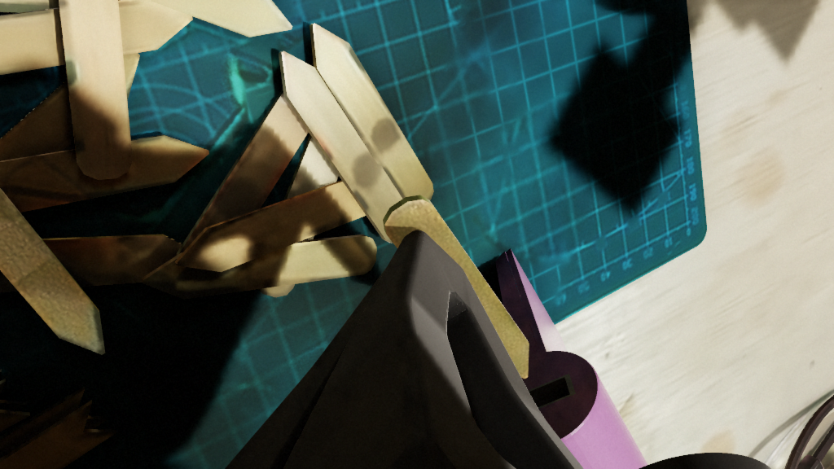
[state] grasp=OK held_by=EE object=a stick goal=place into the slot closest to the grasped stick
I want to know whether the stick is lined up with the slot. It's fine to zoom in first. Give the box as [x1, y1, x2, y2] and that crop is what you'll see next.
[490, 300, 630, 440]
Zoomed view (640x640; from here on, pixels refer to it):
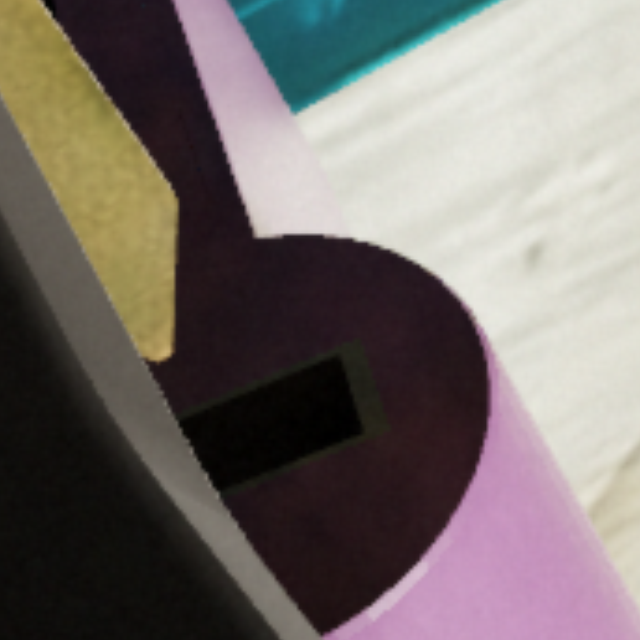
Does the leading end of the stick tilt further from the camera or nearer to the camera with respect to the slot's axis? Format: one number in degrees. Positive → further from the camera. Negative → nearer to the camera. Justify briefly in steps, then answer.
If it were straight, the stick would be seen about 48° from end-on
It's seen about 41° from end-on
Its back end leans 48 - 41 = 7° nearer to the camera, so its leading end points further from the camera
Answer: 7
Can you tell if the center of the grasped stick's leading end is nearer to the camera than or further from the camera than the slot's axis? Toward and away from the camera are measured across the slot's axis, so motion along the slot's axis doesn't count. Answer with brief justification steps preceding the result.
Leading end at (158, 346), slot at (226, 444)
Gap along the axis ≈ 10.0 mm
Pushed straight in, it lands at (238, 471)
Its miss has a component of 29.4 px nearer to the camera
Scale that way ≈ 14.22 px/mm
Offset = 29.4 / 14.22 = 2.1 mm
Answer: Nearer
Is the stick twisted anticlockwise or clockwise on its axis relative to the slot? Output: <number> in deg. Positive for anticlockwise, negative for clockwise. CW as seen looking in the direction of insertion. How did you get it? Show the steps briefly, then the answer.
Across its leading end, its midline runs from (139, 358) to (178, 333)
Matched to the slot, that would run from (137, 355) to (179, 337)
So it's rolled about 11° anticlockwise
Answer: 11
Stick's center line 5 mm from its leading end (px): (117, 290)
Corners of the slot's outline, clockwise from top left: (95, 455), (339, 353), (364, 432), (112, 535)
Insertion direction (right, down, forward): [0.48, 0.74, 0.47]
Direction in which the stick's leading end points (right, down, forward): [0.49, 0.66, 0.57]
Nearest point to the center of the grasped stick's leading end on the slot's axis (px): (147, 319)
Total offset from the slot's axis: 2.1 mm
